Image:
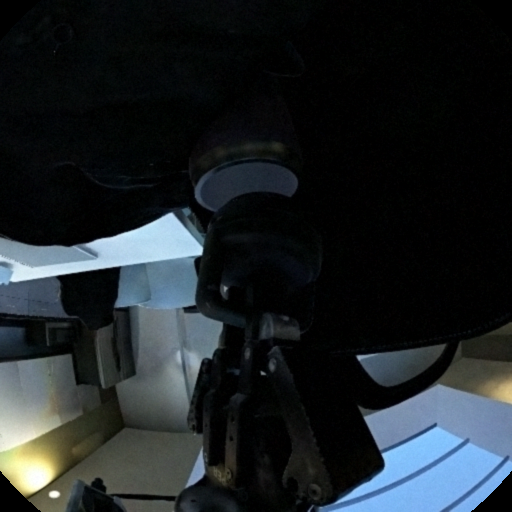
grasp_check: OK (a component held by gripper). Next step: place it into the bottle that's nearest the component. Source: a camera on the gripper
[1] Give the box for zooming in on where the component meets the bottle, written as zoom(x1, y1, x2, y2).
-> zoom(130, 110, 330, 310)
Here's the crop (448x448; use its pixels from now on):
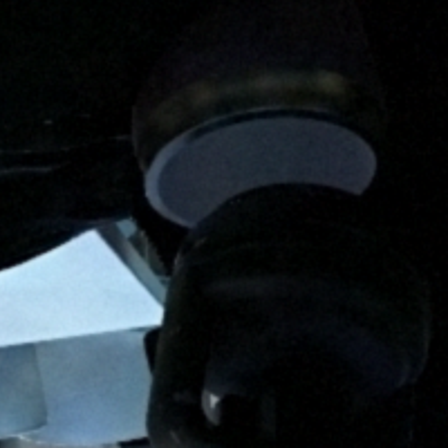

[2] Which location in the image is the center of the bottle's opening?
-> [267, 183]

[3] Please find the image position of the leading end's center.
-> [303, 267]

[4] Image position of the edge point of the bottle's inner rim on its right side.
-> [376, 169]

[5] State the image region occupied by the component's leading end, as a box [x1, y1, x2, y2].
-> [194, 183, 414, 329]

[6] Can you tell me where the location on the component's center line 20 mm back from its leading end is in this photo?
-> [297, 320]

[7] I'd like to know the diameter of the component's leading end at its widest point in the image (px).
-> 221

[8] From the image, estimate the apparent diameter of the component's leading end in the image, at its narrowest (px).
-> 145

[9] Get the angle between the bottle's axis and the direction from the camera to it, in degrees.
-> 60

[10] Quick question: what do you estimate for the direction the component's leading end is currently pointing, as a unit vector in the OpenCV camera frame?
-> [0.10, -0.83, 0.55]

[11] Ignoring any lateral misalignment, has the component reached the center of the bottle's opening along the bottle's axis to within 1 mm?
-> no

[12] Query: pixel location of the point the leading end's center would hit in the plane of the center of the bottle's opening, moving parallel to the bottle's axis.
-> [291, 191]

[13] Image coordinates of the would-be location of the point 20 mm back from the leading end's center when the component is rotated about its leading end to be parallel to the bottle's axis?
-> [312, 329]

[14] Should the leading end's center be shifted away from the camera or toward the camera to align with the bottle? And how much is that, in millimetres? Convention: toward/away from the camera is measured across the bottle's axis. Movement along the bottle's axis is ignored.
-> 7.5 mm toward

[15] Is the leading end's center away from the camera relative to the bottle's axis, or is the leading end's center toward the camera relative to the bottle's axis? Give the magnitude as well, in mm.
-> 7.5 mm away

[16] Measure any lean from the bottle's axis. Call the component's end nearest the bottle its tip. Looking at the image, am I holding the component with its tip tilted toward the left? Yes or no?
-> No

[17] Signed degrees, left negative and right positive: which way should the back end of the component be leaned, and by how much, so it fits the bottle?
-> +11°

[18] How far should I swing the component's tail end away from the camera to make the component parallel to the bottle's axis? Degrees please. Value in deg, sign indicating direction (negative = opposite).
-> +21

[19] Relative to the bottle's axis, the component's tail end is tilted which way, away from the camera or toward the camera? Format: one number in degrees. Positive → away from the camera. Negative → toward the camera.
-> -21

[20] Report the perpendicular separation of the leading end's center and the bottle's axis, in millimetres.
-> 10.5
